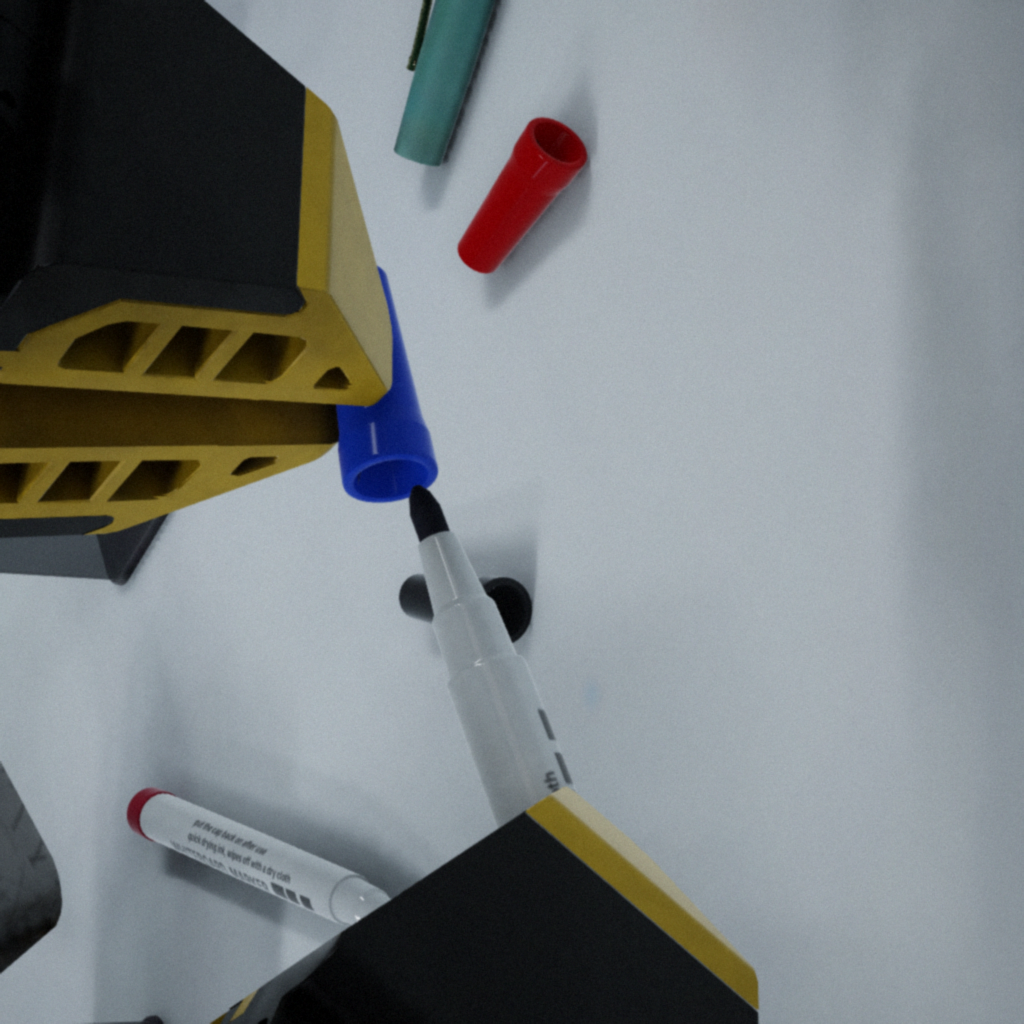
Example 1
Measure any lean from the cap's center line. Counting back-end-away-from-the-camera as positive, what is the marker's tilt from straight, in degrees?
7 degrees

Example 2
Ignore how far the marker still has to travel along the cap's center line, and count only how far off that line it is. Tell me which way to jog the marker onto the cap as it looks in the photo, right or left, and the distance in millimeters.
Left, 3.3 millimeters

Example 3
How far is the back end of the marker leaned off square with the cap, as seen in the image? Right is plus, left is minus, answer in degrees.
9°

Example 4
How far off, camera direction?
1.8 mm too close to the camera.

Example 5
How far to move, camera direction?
1.8 mm away from the camera.
